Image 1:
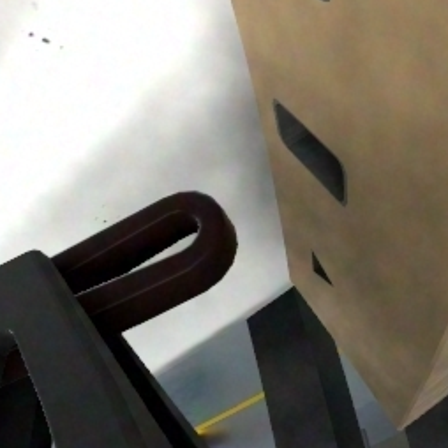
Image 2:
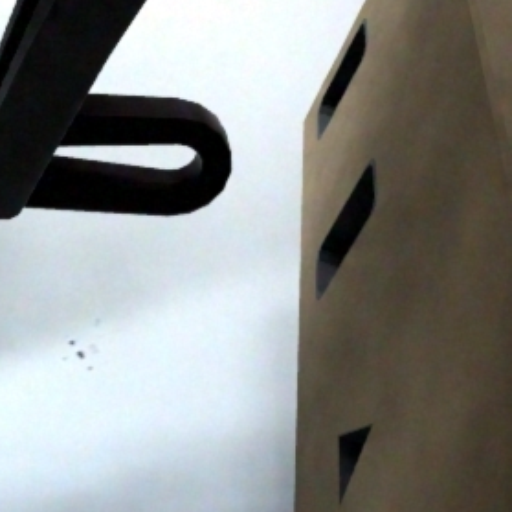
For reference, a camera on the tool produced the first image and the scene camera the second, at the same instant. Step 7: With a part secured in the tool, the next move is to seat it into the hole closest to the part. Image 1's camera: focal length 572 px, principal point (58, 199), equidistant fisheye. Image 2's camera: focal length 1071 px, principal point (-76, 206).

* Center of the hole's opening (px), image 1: (309, 151)
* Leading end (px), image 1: (229, 218)
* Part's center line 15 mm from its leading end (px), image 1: (146, 262)
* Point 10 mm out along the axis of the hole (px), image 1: (262, 182)
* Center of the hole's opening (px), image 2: (344, 230)
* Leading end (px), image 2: (229, 160)
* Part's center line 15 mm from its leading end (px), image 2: (124, 154)
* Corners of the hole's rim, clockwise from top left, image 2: (372, 158), (375, 206), (317, 300), (318, 251)
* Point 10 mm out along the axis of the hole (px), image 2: (276, 208)
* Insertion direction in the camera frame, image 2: [0.95, 0.31, -0.10]
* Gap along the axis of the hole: 18.6 mm
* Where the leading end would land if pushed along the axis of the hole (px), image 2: (356, 200)
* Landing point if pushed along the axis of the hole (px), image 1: (323, 158)
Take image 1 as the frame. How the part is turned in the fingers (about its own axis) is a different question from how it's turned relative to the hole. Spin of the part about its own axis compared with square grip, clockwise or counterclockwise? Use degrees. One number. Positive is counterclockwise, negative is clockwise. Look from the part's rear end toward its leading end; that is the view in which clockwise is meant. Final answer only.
6
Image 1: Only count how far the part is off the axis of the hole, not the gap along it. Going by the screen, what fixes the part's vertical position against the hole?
Bring it higher
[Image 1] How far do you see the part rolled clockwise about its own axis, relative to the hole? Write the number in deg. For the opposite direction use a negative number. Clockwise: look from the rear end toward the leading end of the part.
-7
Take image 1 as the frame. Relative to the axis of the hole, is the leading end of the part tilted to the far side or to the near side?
Near side
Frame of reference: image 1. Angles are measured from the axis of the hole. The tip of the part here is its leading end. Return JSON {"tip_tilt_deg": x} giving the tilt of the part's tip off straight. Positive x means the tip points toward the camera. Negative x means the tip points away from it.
{"tip_tilt_deg": 14}
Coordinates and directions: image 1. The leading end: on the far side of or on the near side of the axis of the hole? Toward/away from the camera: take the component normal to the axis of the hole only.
Near side
